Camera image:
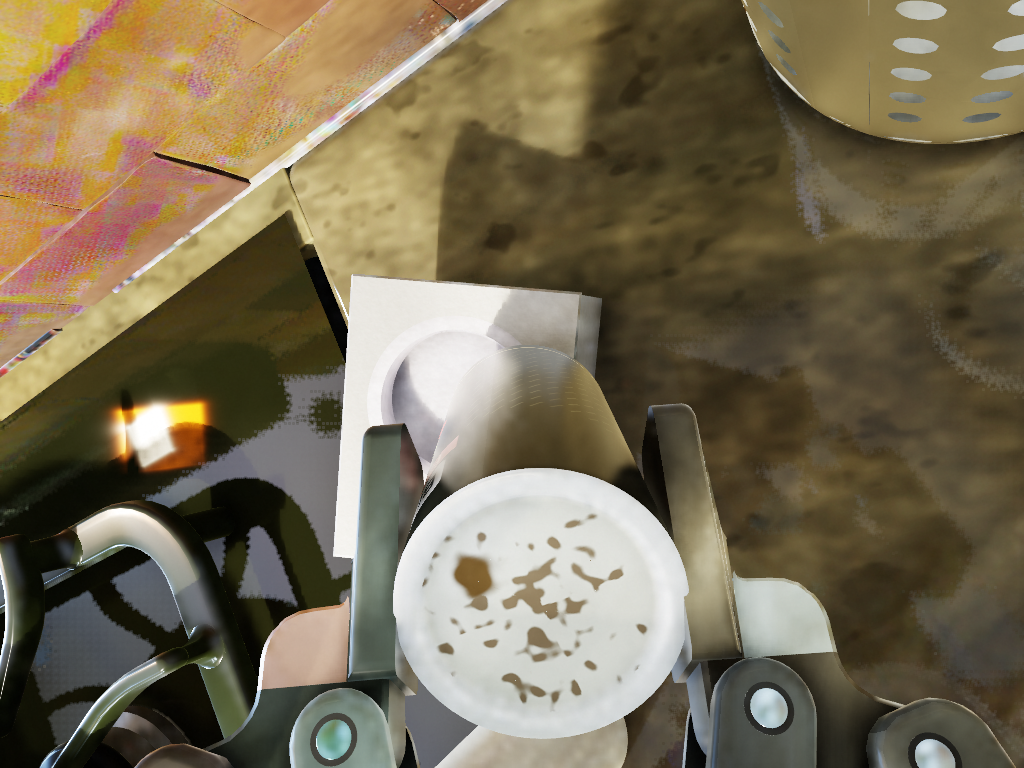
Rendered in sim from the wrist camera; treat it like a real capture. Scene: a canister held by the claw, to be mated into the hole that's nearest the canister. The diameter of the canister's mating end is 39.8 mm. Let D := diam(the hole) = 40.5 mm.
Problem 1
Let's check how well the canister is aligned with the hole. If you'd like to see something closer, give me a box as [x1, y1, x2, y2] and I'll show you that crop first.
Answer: [200, 170, 780, 750]
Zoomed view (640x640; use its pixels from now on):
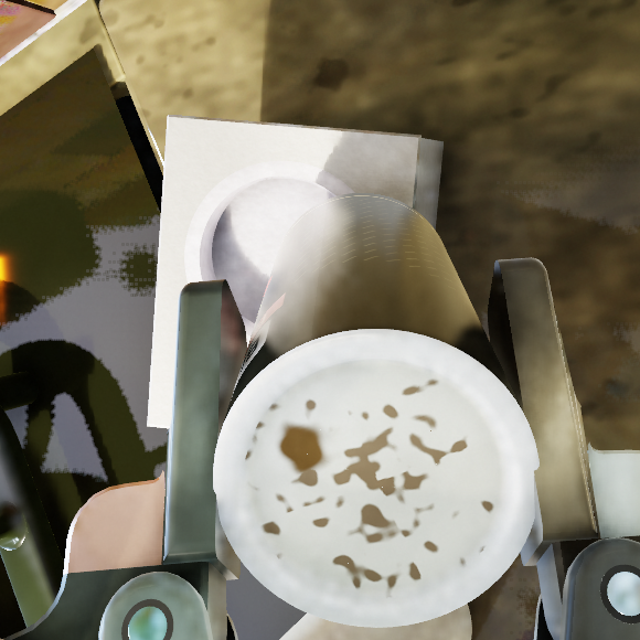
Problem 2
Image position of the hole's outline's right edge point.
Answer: [367, 261]
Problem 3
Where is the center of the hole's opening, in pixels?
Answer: [282, 260]
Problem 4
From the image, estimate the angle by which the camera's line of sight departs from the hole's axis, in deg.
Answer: 11°
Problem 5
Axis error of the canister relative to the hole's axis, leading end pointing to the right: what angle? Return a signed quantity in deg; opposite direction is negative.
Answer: -4
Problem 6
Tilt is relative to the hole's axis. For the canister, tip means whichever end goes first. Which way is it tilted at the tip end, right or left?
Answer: left
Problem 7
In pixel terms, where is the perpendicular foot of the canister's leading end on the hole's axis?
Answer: [276, 265]
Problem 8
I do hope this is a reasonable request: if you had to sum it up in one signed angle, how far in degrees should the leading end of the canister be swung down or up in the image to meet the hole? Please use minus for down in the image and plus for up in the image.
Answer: -8°
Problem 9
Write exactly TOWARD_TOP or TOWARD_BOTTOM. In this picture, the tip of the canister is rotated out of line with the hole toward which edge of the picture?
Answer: TOWARD_TOP
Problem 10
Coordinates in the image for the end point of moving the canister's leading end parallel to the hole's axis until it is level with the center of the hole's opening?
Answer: [364, 272]
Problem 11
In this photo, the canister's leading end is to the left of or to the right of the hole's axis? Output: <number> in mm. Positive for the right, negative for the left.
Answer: +19.5
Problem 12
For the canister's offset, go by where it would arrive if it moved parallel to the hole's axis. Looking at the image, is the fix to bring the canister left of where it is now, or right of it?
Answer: The fix is to bring it left.
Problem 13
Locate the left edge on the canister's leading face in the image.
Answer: [274, 278]
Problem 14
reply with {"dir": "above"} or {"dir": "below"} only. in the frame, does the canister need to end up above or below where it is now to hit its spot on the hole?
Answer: {"dir": "above"}
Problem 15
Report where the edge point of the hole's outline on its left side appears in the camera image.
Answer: [199, 259]
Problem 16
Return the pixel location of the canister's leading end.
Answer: [362, 277]
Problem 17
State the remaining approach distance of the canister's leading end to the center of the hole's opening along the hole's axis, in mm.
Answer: Can't tell exactly when looking along the axis: roughly 2 to 23 mm. A look from the side would help.
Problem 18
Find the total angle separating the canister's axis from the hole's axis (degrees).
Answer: 9°
